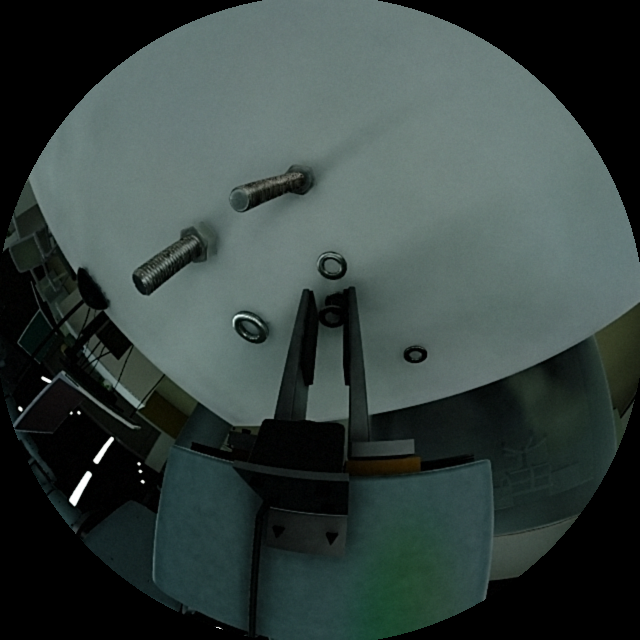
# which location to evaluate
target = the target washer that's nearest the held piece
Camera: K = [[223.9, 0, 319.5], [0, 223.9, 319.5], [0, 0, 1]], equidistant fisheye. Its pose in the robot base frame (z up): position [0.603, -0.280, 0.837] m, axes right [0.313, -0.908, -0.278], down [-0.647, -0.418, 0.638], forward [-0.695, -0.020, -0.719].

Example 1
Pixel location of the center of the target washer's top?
[338, 304]
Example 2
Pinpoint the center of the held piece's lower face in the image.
[332, 315]
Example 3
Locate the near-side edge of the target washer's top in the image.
[342, 293]
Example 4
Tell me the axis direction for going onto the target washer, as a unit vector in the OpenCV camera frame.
[0.28, -0.64, 0.72]
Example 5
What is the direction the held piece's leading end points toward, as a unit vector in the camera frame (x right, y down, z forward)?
[0.09, -0.66, 0.74]
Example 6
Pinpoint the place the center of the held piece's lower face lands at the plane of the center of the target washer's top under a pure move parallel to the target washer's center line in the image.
[333, 312]
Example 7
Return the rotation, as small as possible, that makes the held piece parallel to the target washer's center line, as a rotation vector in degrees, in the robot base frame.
[-10, -3, 0]
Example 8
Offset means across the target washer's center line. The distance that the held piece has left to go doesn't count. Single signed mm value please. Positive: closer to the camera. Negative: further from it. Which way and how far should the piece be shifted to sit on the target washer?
8
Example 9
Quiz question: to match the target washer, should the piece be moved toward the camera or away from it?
Toward it
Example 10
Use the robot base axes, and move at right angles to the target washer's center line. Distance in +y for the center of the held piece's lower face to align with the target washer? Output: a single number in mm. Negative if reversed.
0
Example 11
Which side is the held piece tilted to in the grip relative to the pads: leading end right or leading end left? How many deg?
Hard to tell from this view: probably between 37 degrees left and 45 degrees right. A closer look or another angle would help.
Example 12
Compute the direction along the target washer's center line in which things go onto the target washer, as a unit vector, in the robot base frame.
[0.00, 0.00, -1.00]
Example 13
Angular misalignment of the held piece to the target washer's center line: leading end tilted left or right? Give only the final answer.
left
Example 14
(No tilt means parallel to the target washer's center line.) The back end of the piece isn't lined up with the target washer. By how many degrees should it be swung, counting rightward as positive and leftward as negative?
-11°
